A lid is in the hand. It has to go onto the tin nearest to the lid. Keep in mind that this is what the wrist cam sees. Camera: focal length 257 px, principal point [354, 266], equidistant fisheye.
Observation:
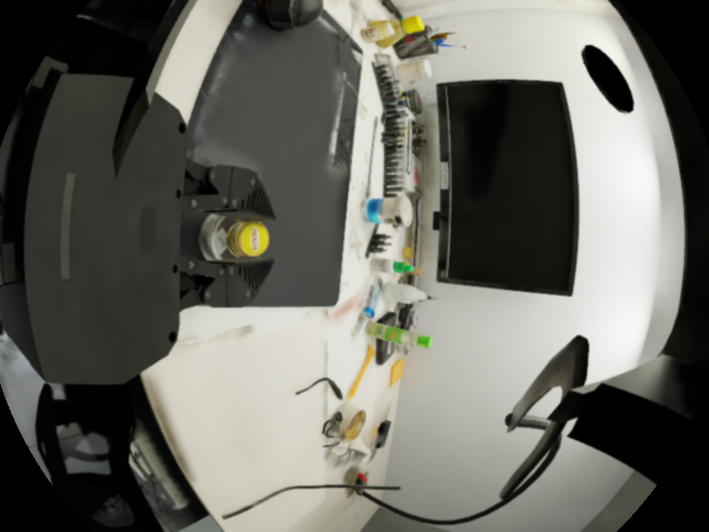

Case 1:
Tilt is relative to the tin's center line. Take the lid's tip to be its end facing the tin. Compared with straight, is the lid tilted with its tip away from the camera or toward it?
It's tilted with its tip away from the camera.
